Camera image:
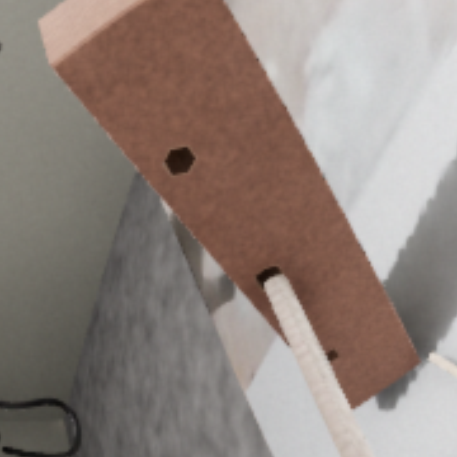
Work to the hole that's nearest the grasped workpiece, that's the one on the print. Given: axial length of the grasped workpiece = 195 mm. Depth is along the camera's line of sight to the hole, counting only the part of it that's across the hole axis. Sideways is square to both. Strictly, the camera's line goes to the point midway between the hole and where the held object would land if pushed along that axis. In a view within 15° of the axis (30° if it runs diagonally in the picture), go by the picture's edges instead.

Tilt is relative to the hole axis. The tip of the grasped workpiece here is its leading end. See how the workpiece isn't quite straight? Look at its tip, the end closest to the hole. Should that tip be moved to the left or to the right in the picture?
Left

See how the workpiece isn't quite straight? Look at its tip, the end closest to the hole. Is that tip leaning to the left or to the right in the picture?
Right

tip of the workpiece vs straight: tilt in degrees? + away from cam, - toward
+6°

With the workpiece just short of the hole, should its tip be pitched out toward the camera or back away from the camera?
Out toward the camera

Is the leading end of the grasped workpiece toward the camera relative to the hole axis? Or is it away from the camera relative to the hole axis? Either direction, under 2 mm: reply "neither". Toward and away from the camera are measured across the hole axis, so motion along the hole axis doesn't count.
neither

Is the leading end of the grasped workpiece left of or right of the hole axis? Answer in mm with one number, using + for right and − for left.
0

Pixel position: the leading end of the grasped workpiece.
[277, 285]

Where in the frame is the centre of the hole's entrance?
[269, 278]

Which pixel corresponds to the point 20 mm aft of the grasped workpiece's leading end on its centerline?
[300, 336]

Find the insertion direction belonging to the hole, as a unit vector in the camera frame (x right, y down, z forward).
[-0.43, -0.65, 0.63]

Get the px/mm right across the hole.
3.8

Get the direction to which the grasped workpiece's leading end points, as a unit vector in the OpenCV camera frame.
[-0.30, -0.65, 0.70]

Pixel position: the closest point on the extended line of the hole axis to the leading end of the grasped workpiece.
[275, 286]

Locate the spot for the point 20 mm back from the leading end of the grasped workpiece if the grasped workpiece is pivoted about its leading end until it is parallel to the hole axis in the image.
[310, 336]

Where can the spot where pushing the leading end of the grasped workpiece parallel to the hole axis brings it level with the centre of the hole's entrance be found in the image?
[271, 276]
